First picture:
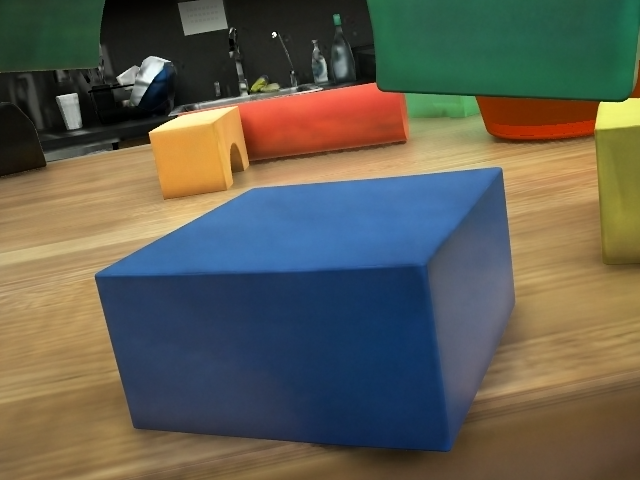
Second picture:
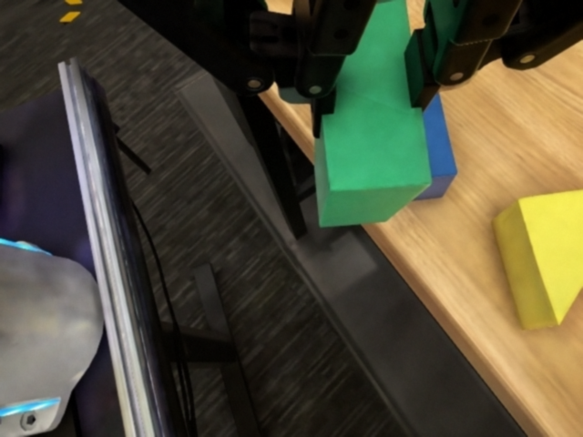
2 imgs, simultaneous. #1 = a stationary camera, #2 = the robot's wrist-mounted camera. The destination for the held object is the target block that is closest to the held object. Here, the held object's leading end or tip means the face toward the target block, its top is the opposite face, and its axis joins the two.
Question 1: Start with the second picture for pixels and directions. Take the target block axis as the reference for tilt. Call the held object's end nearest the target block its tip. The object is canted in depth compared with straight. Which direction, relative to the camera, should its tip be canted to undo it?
Toward the camera
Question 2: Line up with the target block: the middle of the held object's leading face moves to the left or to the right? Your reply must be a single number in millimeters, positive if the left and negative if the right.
-31.3
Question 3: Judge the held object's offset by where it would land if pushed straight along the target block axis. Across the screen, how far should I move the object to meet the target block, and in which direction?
31.3 mm to the right
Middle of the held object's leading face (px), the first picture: [206, 77]
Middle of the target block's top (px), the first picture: [316, 215]
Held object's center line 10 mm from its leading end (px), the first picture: [204, 22]
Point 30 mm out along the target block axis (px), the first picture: [294, 88]
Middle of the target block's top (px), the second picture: [388, 130]
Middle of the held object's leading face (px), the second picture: [339, 98]
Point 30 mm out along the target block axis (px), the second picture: [393, 102]
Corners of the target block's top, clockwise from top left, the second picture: [326, 91], [436, 76], [459, 175], [336, 188]
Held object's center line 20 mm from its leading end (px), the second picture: [343, 79]
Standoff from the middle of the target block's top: 36.7 mm
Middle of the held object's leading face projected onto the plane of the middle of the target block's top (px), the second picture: [340, 132]
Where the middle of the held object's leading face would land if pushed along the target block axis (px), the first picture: [243, 260]
